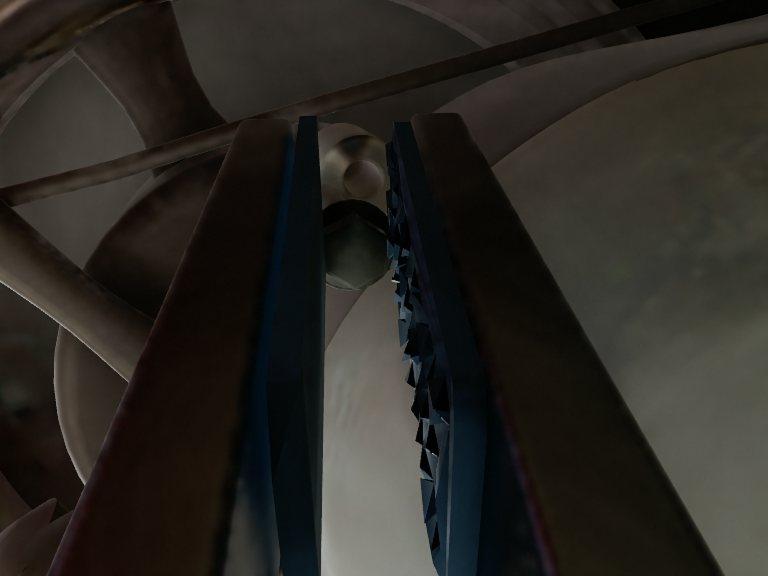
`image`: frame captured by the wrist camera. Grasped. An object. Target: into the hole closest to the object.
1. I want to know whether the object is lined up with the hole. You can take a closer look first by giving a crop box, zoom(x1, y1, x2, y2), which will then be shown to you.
zoom(220, 70, 410, 260)
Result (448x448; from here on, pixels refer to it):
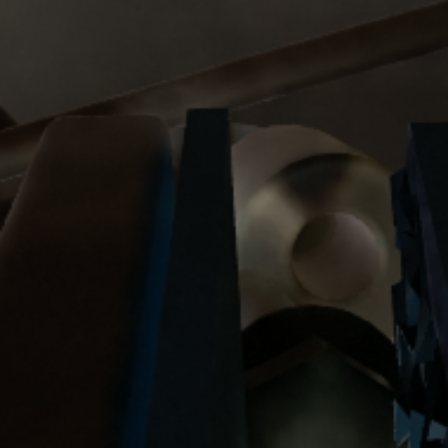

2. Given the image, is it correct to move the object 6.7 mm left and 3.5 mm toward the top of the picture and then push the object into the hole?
No. That move goes the wrong way. Shift the object 6.7 mm right and 3.5 mm toward the top of the picture. Then slide it straight in.
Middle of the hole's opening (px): (336,258)
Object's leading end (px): (246,308)
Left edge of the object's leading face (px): (204,309)
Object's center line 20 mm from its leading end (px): (278,362)
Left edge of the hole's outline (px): (292,259)
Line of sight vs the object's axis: 11°
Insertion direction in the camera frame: [-0.18, -0.28, 0.94]
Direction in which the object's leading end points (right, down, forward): [-0.17, -0.28, 0.95]
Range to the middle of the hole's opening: 13.7 cm

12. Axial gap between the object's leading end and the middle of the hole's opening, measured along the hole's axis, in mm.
Hard to tell from nearly end-on: probably 0 to 12 mm. A side view would help.
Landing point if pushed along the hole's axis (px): (245,308)
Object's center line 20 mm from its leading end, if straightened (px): (279,363)
